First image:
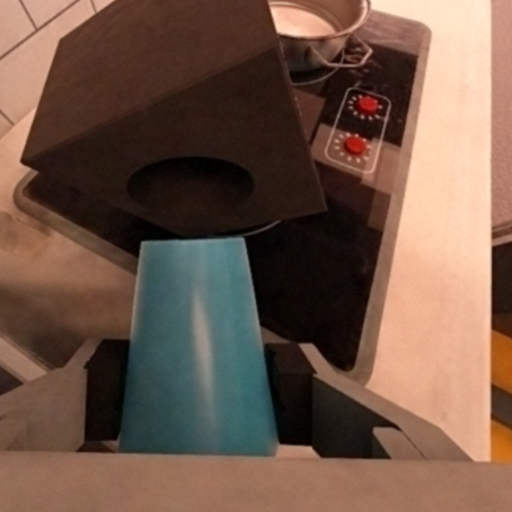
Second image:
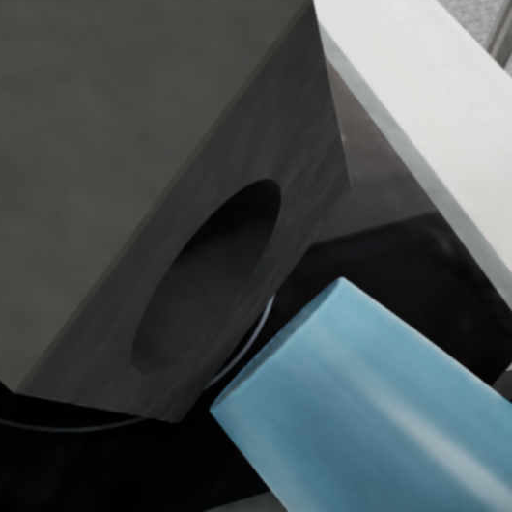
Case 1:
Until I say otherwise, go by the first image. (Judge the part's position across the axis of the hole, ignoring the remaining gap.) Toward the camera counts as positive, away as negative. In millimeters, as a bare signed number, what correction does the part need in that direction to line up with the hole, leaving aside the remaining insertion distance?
4.6
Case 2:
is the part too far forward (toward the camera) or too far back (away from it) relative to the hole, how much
too far back, 4.6 mm
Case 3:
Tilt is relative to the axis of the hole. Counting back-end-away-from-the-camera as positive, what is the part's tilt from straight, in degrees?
17 degrees
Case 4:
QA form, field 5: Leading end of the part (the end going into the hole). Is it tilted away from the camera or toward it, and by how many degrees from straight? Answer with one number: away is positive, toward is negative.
-17°
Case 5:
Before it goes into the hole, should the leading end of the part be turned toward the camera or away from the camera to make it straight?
away
